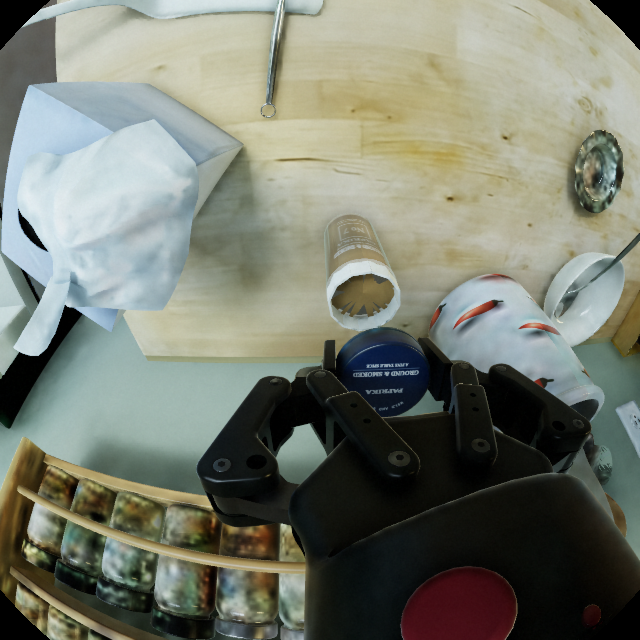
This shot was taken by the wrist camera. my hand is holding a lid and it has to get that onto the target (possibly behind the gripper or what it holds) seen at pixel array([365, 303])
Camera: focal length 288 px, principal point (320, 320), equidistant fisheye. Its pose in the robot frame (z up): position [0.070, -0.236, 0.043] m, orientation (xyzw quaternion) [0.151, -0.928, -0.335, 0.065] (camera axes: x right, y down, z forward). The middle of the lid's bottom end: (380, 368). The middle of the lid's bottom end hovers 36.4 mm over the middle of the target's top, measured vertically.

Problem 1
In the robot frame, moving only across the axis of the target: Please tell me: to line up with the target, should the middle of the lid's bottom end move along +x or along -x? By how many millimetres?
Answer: 10.9 mm +x
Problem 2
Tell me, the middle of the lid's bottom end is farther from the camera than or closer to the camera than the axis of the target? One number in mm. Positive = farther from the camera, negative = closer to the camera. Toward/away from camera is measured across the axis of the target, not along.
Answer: 18.8
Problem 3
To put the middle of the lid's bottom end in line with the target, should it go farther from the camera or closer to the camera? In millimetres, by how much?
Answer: 18.8 mm closer
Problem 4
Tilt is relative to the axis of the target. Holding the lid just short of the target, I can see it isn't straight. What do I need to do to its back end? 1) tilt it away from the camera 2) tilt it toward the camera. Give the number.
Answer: 1
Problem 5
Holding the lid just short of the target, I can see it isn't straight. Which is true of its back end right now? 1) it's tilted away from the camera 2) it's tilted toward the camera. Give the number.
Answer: 2
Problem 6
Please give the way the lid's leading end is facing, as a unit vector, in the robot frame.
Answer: [-0.11, 0.25, -0.96]
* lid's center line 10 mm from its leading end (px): (383, 378)
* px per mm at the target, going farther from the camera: 1.3
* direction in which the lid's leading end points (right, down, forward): [0.01, -0.41, 0.91]
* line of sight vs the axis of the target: 37.8°
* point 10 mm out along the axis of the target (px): (367, 313)
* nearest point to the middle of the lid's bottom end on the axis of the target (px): (374, 345)
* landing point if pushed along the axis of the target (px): (370, 325)
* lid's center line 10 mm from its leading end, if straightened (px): (382, 382)
